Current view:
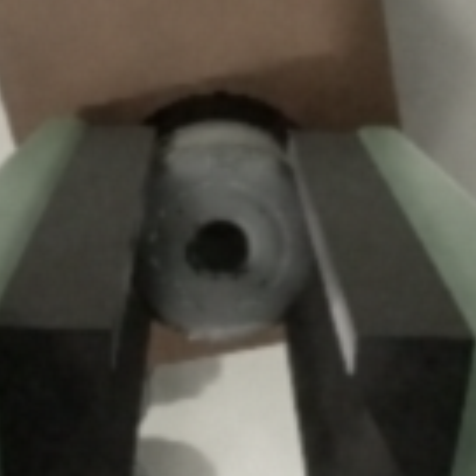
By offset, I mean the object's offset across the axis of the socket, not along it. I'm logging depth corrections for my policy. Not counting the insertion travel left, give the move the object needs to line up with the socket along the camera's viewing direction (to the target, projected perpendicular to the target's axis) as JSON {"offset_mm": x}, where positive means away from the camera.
{"offset_mm": -1.5}
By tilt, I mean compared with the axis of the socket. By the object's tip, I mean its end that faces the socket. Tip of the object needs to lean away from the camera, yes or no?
No
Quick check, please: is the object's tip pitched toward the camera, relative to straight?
No
